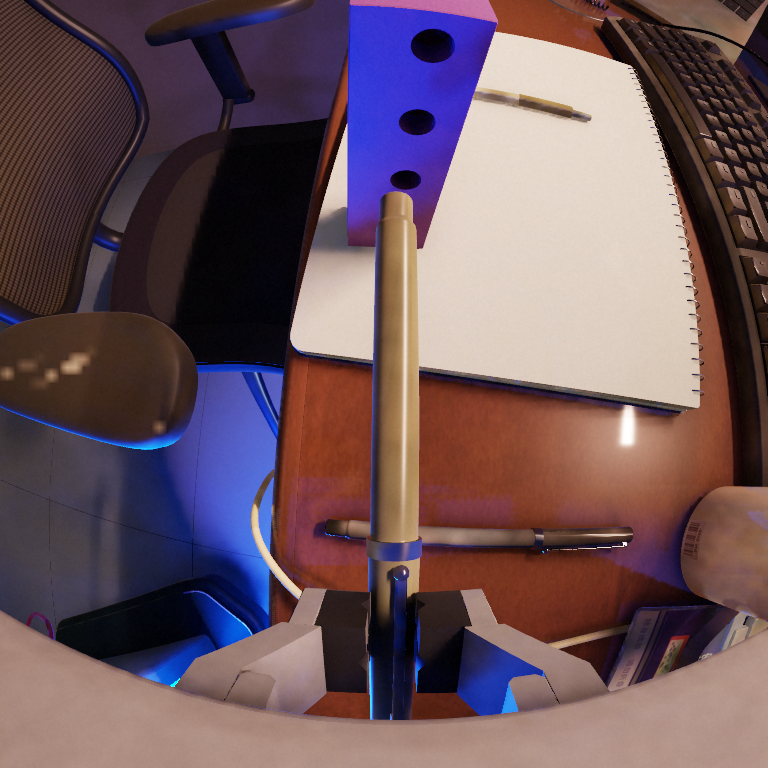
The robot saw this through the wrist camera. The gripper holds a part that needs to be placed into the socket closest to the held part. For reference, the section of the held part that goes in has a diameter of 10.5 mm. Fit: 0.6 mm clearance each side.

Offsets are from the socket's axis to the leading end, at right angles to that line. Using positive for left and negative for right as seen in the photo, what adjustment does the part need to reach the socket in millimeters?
-7 mm

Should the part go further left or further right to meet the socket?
right
